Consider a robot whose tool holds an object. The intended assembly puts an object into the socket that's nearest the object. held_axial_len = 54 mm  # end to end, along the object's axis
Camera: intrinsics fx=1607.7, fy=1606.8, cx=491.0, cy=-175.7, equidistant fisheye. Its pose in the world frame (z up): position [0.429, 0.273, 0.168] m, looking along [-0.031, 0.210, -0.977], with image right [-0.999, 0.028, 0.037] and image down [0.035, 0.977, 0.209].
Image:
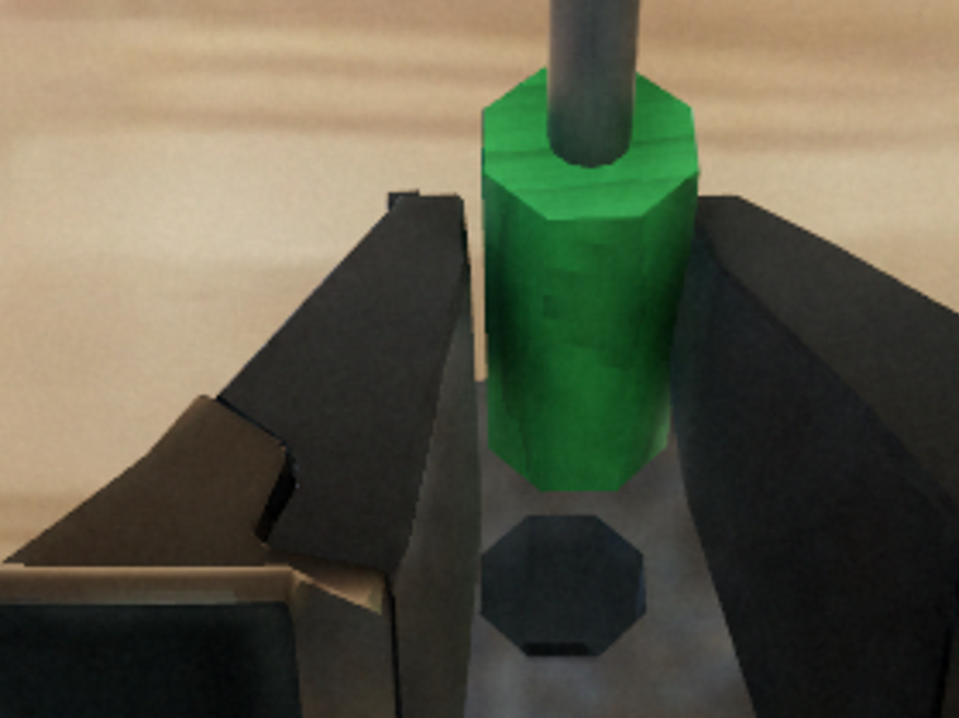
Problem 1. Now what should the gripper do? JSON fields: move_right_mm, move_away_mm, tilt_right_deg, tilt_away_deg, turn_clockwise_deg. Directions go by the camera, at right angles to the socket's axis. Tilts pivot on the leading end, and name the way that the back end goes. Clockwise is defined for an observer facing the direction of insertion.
{"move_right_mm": -0.3, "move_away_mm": 0.2, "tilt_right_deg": 0, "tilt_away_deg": -2, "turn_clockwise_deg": 0}

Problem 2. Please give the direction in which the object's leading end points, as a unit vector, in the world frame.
[0.00, 0.92, -0.39]

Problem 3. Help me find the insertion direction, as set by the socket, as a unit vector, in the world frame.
[0.00, 0.91, -0.42]

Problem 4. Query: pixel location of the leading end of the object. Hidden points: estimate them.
[576, 419]

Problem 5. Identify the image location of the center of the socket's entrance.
[562, 584]

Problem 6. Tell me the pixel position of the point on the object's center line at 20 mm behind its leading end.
[584, 250]

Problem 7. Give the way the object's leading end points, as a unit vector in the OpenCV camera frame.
[0.01, 0.82, 0.57]

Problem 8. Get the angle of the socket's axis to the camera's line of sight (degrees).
26

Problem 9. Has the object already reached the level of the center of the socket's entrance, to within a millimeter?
no

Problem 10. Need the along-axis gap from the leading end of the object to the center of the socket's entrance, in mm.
28.8

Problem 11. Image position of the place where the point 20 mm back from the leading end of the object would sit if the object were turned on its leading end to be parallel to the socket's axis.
[585, 257]

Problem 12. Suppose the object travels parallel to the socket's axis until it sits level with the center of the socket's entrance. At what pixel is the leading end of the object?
[566, 586]
